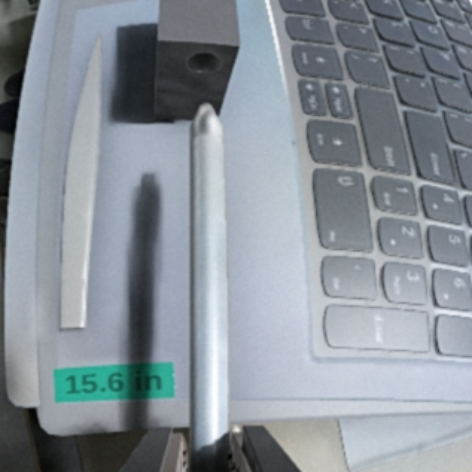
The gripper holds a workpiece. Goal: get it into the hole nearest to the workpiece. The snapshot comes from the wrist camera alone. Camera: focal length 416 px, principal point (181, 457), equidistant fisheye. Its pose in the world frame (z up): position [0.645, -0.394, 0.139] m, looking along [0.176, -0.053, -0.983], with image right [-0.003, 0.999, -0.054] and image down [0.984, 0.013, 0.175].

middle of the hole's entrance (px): (204, 63)
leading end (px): (205, 104)
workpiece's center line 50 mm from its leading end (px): (209, 288)
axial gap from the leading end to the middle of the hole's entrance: 19.6 mm
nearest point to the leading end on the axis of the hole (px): (205, 114)
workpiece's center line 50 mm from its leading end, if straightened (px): (208, 294)
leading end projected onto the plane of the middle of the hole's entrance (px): (204, 52)

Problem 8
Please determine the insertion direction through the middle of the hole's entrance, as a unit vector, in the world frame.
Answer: [-1.00, 0.00, 0.00]

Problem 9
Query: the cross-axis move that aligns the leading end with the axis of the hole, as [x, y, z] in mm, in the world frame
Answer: [0.0, -0.1, -4.6]

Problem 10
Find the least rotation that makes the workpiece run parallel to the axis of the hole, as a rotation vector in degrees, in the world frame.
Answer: [0, 5, 0]

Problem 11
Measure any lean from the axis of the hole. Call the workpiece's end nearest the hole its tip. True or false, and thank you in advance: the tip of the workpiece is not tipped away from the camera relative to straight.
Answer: False

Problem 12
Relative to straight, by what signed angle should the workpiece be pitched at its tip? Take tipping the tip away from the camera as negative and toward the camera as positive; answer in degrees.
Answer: +5°

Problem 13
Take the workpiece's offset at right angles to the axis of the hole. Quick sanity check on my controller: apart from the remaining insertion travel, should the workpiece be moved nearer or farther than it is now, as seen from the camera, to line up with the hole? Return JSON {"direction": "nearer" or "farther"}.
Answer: {"direction": "farther"}

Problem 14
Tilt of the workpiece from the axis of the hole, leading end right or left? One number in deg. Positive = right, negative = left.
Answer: 0
